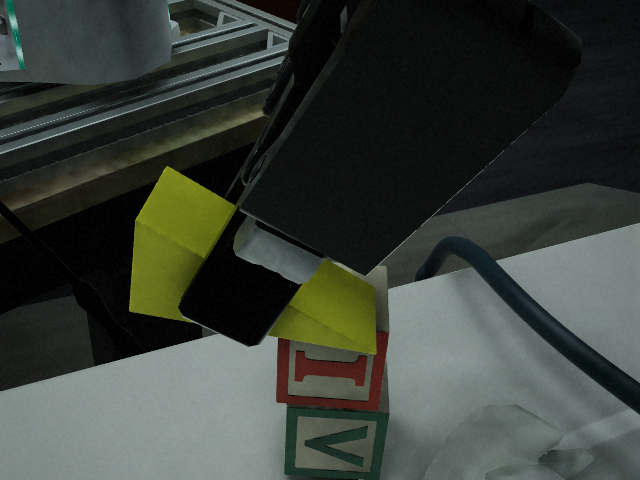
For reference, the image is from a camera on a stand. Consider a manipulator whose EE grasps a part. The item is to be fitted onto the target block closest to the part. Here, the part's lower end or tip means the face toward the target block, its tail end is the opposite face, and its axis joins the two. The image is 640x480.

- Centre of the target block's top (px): (335, 292)
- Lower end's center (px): (260, 299)
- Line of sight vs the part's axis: 55°
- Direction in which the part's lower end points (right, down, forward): [-0.17, 0.85, 0.50]
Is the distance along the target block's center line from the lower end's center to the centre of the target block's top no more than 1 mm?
No
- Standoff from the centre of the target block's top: 6.9 mm
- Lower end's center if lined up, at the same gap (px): (337, 272)
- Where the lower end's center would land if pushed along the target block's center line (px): (260, 319)
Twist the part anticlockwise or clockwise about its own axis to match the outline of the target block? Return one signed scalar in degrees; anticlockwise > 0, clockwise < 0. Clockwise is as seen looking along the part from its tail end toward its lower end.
1
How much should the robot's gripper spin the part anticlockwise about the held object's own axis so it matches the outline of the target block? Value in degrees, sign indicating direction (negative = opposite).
1
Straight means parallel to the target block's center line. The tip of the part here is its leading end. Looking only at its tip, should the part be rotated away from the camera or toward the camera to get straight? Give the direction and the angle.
Away from the camera, 4°
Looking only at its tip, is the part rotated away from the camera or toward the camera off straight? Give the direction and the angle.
Toward the camera, 4°
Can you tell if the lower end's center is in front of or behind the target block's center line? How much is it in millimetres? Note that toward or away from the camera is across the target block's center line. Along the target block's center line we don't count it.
In front, 13.2 mm
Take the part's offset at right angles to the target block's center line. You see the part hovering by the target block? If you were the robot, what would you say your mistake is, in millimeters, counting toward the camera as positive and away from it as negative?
+13.2 mm
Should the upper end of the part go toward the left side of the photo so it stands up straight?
Yes
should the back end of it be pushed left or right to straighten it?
left
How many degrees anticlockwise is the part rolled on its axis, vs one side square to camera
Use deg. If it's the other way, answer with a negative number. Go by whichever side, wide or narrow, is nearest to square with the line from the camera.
-2
